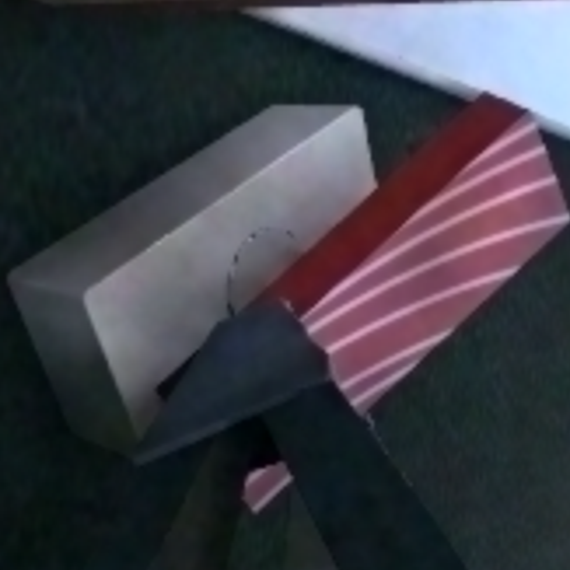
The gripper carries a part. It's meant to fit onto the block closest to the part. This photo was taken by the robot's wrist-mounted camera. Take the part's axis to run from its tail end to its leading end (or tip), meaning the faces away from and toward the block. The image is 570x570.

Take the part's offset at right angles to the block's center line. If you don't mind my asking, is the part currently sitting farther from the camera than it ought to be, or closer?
farther
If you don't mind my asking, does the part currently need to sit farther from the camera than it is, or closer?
closer
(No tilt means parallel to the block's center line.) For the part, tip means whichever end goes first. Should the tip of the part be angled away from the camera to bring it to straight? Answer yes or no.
no
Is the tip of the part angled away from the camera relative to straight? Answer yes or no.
yes
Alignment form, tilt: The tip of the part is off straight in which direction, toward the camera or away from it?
The tip is off straight by 9.4° away from the camera.
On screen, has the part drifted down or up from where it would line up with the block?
Up
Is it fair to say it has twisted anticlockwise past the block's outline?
Yes
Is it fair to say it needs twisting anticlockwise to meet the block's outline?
No
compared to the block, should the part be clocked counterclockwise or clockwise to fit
clockwise
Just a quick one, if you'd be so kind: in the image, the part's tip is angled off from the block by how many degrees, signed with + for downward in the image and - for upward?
-13.7°
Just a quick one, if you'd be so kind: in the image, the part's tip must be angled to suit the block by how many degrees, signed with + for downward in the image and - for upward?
+13.7°
